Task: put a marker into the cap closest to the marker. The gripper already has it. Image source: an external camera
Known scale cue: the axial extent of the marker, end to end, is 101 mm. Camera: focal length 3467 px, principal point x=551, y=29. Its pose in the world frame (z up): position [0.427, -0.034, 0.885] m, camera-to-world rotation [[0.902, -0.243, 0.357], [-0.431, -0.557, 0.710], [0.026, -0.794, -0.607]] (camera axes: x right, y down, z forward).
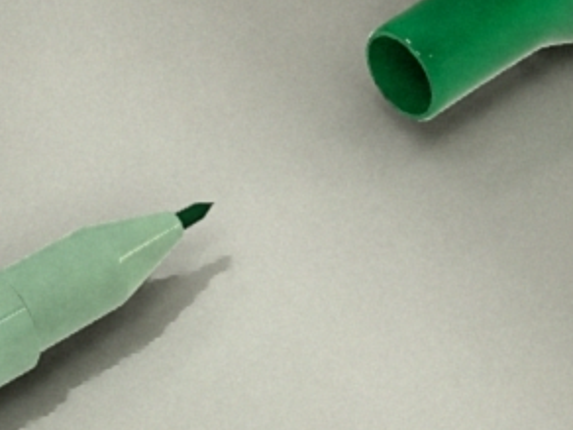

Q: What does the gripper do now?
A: Swing the marker's rear end 4 degrees toward the bottom of the picture, pivoting on its leading end. Then guide it straight in.
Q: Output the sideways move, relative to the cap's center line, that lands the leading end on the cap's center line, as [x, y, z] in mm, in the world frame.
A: [0.0, -0.1, 0.7]
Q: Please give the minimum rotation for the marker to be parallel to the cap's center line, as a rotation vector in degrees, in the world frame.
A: [1, -3, 2]
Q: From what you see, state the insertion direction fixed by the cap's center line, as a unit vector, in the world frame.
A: [0.93, 0.36, 0.04]
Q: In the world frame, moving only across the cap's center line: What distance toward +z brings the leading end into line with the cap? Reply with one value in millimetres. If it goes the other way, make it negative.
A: 0.7
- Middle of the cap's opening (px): x=399, y=75
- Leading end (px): x=214, y=202
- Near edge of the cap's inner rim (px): x=420, y=62
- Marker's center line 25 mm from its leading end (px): x=5, y=319
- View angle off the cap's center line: 58 degrees
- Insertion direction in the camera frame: [0.69, -0.46, 0.56]
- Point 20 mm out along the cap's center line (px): x=252, y=171
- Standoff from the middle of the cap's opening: 24.9 mm
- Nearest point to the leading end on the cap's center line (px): x=214, y=196
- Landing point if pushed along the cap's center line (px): x=399, y=81
